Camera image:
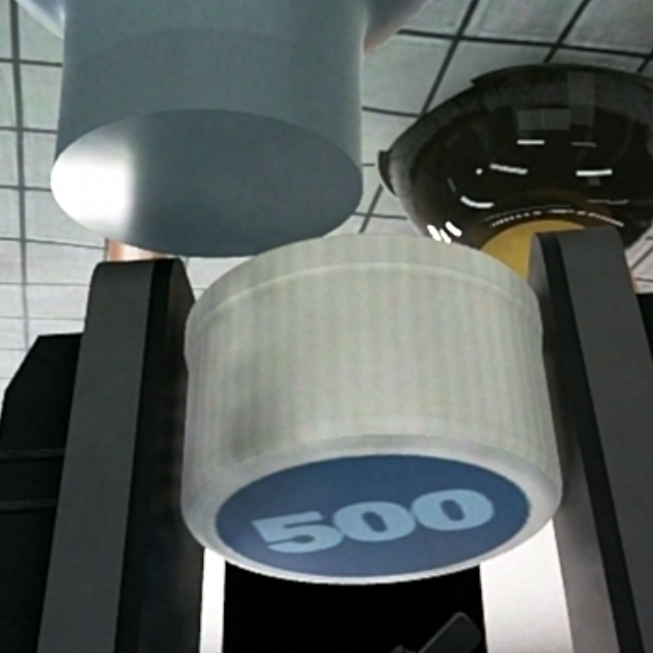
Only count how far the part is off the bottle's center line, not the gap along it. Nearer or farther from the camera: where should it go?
nearer
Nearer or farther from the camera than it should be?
farther
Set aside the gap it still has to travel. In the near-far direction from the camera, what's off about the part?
It's too far from the camera.
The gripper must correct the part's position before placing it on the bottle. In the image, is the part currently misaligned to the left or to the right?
To the right
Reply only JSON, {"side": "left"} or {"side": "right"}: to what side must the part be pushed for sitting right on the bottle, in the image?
{"side": "left"}
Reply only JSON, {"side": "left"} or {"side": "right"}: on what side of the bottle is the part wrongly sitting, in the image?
{"side": "right"}
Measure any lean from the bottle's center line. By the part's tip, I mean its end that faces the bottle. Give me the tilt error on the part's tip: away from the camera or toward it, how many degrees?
Away from the camera, 9°
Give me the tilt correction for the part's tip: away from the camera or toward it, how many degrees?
Toward the camera, 9°
